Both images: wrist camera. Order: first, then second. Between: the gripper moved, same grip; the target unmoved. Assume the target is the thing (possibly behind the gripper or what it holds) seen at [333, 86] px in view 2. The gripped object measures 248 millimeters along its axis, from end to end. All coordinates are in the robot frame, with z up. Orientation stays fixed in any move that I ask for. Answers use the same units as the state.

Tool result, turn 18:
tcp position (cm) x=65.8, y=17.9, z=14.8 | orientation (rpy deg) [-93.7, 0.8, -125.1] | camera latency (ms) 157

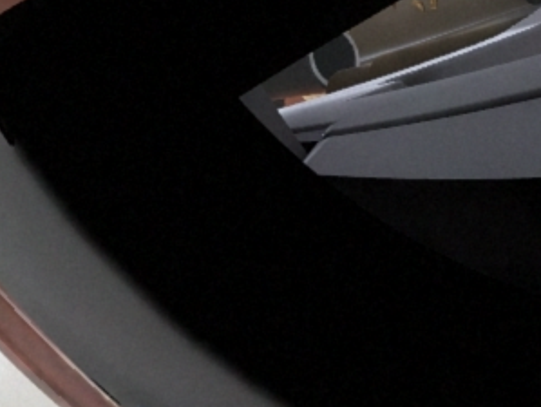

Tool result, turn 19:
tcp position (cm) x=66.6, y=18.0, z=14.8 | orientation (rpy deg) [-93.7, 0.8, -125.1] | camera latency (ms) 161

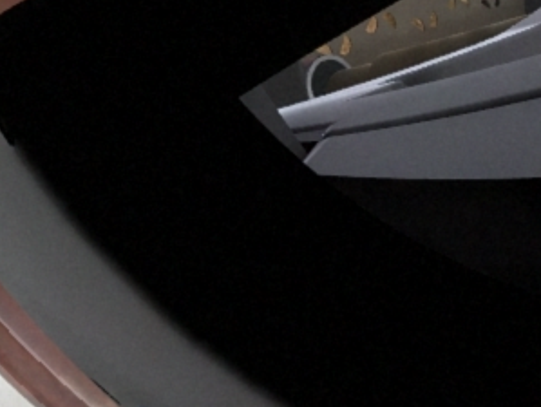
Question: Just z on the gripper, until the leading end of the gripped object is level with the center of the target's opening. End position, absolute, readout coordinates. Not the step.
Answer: x=66.6, y=18.0, z=14.7
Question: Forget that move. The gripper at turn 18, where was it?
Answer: x=65.8, y=17.9, z=14.8
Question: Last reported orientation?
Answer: [-93.7, 0.8, -125.1]
